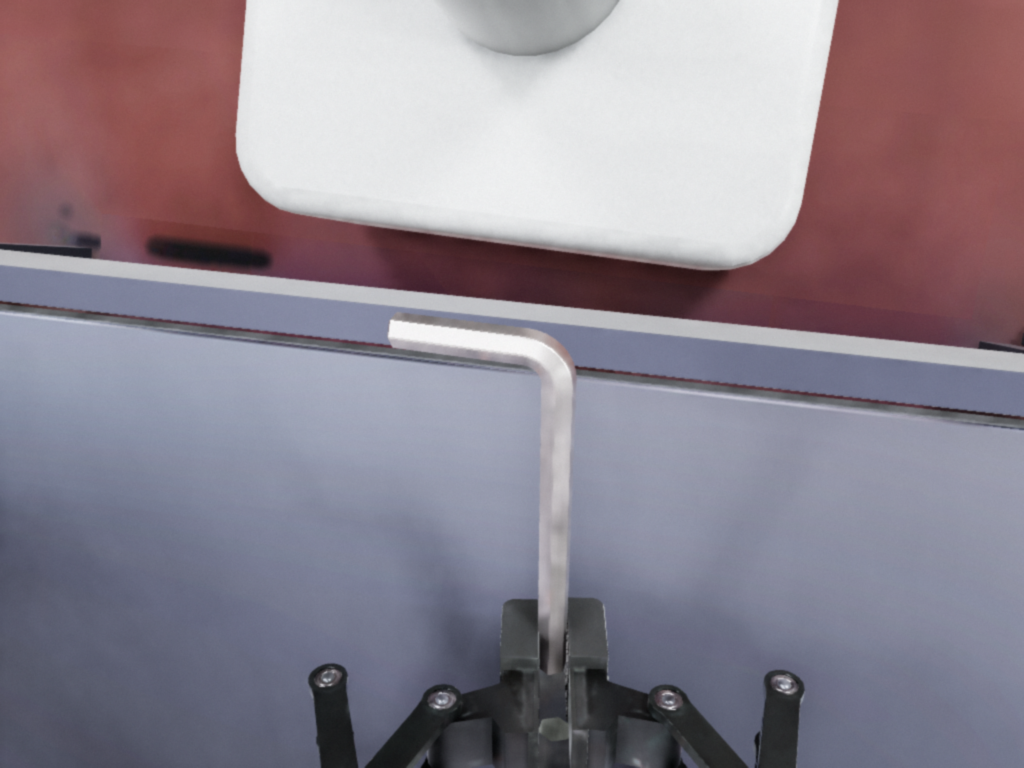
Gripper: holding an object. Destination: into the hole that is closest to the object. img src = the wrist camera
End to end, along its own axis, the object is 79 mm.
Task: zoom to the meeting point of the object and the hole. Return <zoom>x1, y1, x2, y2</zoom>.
<zoom>410, 518, 660, 768</zoom>
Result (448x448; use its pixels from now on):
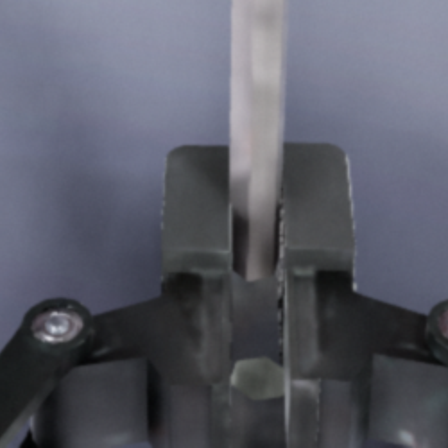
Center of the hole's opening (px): [260, 378]
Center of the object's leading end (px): [253, 262]
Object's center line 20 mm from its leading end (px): [256, 141]
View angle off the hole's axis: 48°
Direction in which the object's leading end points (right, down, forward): [0.01, 0.85, 0.53]
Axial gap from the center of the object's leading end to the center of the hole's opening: 12.7 mm
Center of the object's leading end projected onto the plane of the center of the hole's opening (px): [244, 348]
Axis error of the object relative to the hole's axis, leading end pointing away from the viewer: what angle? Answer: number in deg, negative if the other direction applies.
12
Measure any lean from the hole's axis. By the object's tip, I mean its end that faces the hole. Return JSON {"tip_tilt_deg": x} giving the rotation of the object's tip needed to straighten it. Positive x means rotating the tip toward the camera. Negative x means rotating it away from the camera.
{"tip_tilt_deg": 12}
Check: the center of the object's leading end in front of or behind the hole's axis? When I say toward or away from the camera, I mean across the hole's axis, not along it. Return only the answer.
Behind
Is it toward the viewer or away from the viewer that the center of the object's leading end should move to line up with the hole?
Toward
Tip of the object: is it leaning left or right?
Right.
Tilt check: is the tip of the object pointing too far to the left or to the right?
right
